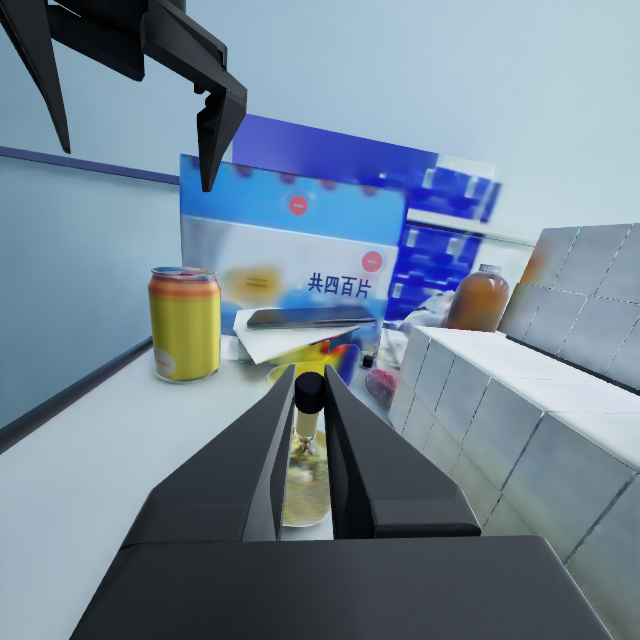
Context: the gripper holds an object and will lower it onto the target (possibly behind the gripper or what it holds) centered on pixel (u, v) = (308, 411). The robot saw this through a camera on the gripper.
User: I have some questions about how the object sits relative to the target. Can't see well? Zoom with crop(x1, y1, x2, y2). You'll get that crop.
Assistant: crop(240, 340, 340, 440)
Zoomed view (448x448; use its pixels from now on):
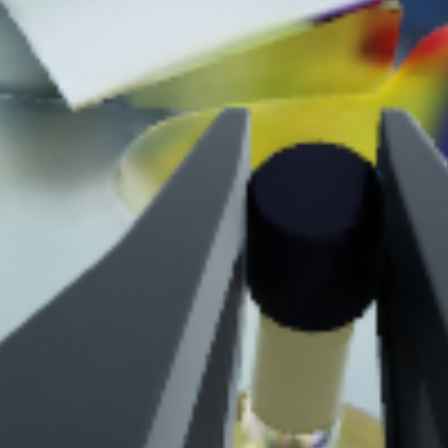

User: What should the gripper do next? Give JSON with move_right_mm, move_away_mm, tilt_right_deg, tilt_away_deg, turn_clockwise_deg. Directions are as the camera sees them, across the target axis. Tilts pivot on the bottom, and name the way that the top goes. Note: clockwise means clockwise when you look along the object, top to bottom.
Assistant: {"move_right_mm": -0.1, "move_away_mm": 5.0, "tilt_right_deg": 5, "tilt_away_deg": 13, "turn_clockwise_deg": 0}
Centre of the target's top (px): [307, 318]
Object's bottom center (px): [314, 276]
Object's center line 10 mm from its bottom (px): [316, 213]
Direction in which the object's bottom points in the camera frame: [-0.04, 0.86, 0.51]
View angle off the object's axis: 39.4°
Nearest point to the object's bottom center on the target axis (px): [317, 248]
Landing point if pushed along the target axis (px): [303, 348]
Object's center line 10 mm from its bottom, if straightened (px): [325, 199]
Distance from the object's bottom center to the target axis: 5 mm
